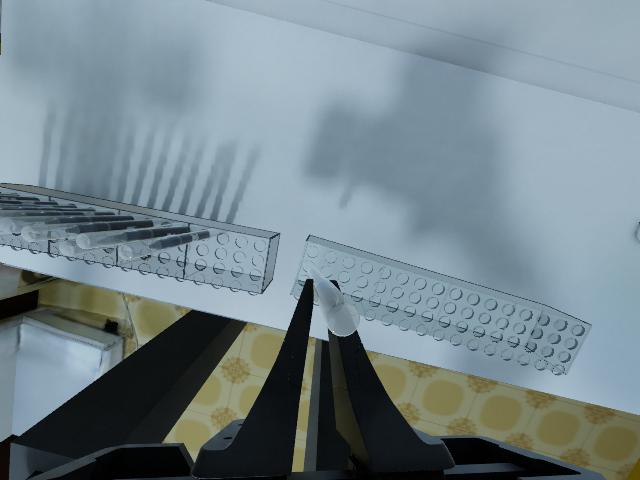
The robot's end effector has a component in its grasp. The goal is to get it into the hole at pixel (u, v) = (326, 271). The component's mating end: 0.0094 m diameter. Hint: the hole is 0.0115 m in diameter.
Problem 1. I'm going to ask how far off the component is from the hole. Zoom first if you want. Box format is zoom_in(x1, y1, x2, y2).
zoom_in(270, 230, 370, 330)
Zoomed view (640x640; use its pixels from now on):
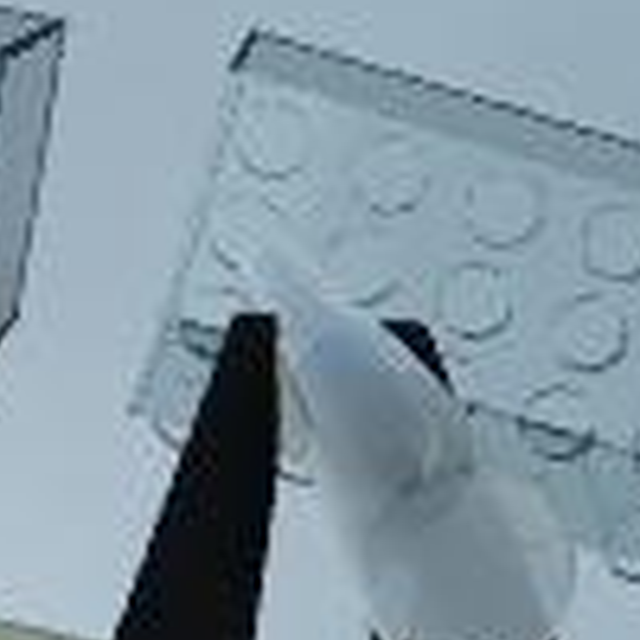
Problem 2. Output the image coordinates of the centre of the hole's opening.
(360, 268)
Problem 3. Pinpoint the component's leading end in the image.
(272, 270)
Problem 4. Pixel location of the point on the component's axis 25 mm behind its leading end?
(286, 291)
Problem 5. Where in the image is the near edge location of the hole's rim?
(365, 232)
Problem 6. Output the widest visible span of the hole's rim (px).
74
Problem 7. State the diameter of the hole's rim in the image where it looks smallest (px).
72
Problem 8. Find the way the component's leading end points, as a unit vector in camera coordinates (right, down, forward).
[-0.10, 0.05, 0.99]
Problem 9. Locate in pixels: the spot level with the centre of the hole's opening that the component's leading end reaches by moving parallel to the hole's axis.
(283, 224)
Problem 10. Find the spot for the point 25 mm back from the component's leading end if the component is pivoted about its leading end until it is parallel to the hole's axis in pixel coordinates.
(257, 329)
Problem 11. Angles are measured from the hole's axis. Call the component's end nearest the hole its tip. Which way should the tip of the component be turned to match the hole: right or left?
Right
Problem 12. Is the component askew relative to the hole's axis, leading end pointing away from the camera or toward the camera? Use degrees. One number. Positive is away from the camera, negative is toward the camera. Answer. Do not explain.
11
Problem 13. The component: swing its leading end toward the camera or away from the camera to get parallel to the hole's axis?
toward
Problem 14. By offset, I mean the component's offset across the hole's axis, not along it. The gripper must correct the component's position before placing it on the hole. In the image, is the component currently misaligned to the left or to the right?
To the left
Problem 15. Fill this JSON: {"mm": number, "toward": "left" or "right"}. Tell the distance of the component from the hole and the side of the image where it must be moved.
{"mm": 12.7, "toward": "right"}
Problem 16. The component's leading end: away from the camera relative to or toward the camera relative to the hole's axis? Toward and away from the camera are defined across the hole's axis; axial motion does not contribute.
toward
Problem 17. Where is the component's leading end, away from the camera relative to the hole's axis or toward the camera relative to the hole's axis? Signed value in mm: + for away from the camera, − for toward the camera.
-5.5
